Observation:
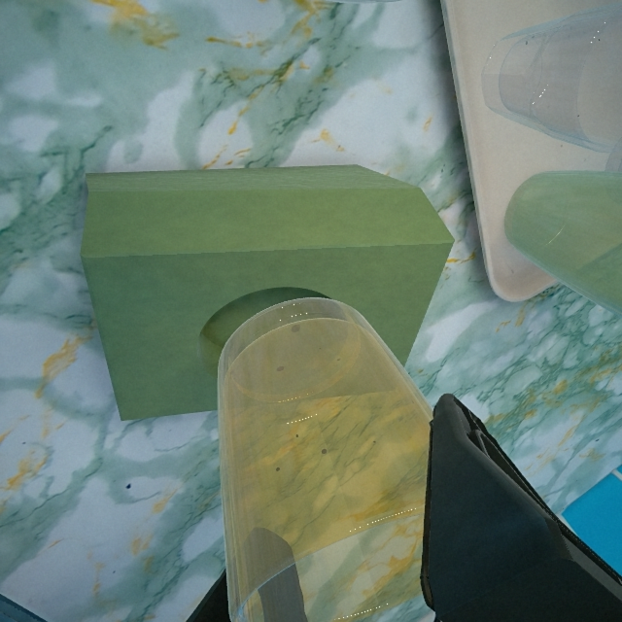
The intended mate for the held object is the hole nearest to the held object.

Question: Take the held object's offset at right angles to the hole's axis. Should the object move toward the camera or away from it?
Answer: away
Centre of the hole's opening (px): [274, 343]
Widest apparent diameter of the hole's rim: 153 px
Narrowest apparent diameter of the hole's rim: 99 px
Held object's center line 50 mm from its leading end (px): [339, 477]
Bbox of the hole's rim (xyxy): [196, 287, 348, 389]
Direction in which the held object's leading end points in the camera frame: [-0.29, -0.68, 0.67]
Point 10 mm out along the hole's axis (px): [278, 361]
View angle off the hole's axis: 50°
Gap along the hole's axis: 28.3 mm
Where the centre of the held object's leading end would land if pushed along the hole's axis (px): [280, 297]
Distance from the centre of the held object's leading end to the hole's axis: 27.5 mm
